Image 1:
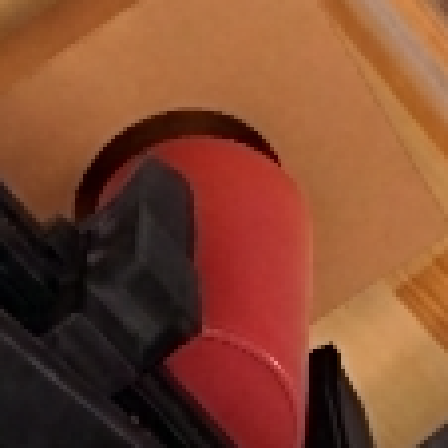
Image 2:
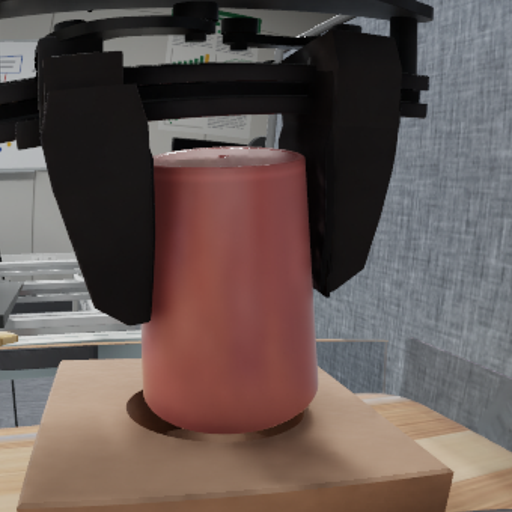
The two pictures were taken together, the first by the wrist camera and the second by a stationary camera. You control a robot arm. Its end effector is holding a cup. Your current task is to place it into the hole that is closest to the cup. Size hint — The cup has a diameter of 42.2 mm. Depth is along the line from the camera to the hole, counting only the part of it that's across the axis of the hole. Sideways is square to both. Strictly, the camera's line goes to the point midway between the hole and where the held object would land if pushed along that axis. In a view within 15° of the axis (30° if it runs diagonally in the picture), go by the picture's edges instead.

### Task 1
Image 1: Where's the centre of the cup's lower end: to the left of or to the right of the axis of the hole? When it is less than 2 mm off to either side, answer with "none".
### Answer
none
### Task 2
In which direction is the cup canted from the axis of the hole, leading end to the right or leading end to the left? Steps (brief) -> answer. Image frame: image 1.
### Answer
Leading end at (202, 236)
30 mm back along its center line: (197, 329)
If it were straight, that would be at (245, 328)
The difference has a component of 44.5 px to the left
At about 6.11 px/mm, that's 44.5 / 6.11 = 7.3 mm
Its back end leans asin(7.3 / 30) = 14° that way, so its leading end points to the right
=> Right
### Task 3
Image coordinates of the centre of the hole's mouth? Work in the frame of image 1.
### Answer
(182, 210)
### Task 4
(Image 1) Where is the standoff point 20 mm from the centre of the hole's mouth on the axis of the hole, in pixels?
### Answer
(206, 264)
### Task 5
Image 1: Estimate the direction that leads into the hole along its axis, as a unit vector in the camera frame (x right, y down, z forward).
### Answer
[-0.18, -0.27, 0.95]
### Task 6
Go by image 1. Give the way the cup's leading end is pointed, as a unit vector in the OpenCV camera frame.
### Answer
[0.09, -0.28, 0.96]
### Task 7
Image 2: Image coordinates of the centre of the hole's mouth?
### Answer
(215, 405)
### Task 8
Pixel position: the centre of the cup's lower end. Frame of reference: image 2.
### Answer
(230, 381)
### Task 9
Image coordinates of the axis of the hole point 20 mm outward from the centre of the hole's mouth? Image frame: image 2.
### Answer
(218, 323)
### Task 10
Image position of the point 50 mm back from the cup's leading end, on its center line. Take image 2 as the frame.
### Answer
(223, 169)
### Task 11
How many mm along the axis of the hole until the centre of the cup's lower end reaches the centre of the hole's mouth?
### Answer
5.8 mm
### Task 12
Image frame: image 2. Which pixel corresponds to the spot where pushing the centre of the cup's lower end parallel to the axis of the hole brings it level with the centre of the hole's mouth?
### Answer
(229, 403)
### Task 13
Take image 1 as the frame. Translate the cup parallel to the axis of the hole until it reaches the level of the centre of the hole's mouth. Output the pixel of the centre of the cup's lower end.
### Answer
(195, 222)
